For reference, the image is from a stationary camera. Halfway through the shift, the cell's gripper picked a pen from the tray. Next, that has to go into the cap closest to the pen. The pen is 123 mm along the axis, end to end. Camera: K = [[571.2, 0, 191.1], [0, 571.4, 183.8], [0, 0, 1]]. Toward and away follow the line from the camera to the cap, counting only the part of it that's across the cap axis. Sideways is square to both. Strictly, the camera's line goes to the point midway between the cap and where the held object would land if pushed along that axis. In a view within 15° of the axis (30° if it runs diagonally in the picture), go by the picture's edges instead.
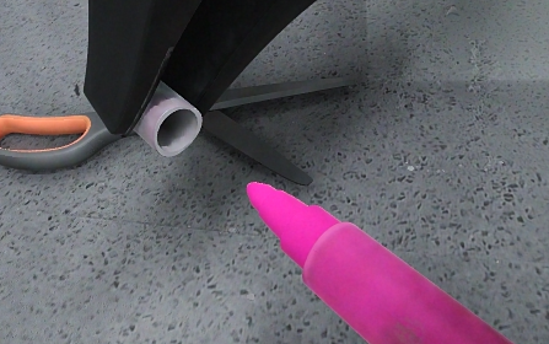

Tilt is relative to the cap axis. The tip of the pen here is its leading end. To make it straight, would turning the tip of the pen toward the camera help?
Yes

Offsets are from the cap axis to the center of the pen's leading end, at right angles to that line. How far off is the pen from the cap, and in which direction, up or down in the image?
1 mm up

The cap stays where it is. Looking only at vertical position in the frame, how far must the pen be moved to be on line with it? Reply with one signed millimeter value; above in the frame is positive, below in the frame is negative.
-1 mm

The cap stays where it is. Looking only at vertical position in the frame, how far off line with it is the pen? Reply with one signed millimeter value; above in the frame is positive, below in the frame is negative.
+1 mm

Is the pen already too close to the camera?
Yes

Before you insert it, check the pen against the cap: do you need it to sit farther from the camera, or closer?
Farther

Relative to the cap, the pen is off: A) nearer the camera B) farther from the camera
A
